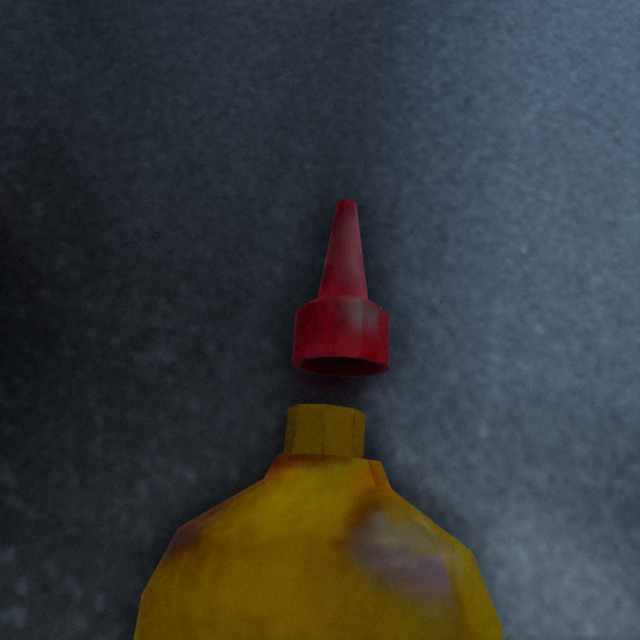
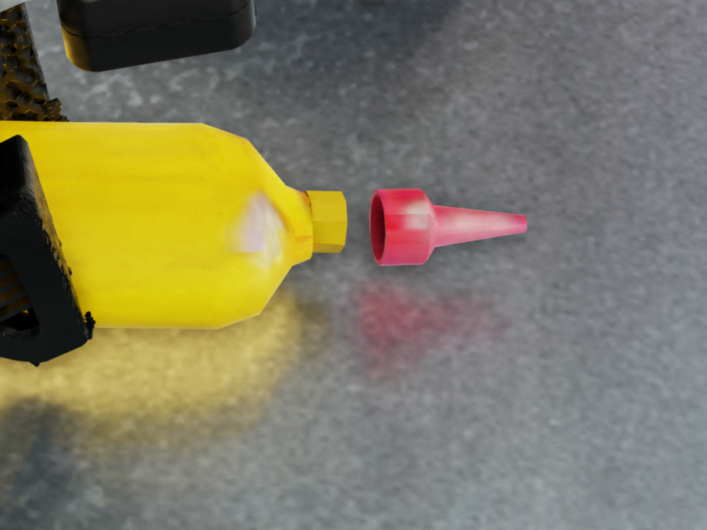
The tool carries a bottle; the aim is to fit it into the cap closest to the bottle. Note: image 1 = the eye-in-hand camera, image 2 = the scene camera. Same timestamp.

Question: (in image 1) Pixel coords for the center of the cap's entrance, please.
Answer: (340, 366)
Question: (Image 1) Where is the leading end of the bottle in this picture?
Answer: (326, 411)
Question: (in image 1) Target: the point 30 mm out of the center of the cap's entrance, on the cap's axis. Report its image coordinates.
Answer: (331, 524)
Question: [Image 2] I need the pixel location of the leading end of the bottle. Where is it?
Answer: (340, 222)
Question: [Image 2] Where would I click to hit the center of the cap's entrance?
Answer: (378, 227)
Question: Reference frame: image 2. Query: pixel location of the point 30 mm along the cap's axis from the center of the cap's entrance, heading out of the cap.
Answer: (260, 230)
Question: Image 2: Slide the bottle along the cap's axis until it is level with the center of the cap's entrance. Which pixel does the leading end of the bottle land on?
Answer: (377, 221)
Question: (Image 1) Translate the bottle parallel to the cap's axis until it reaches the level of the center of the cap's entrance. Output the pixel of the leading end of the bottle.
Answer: (329, 365)
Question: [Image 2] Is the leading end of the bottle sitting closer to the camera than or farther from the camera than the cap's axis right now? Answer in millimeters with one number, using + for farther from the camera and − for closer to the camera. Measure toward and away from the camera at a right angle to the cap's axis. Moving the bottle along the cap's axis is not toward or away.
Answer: +1.5
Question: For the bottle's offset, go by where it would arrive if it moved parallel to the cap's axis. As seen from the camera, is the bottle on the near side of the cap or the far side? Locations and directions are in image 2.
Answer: far
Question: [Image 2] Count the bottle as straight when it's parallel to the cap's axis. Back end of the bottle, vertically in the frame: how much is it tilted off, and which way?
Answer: 2.4°, up
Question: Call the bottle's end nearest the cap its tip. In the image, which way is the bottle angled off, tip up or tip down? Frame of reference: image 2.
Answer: Tip down
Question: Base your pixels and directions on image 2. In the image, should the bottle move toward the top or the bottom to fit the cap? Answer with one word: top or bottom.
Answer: bottom
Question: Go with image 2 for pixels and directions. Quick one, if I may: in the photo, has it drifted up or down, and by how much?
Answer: Up, 1.6 mm
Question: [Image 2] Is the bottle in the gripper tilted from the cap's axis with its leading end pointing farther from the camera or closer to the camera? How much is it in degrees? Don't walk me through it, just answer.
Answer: Farther, 1.8°
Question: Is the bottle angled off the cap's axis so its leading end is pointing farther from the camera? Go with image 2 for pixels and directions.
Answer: Yes
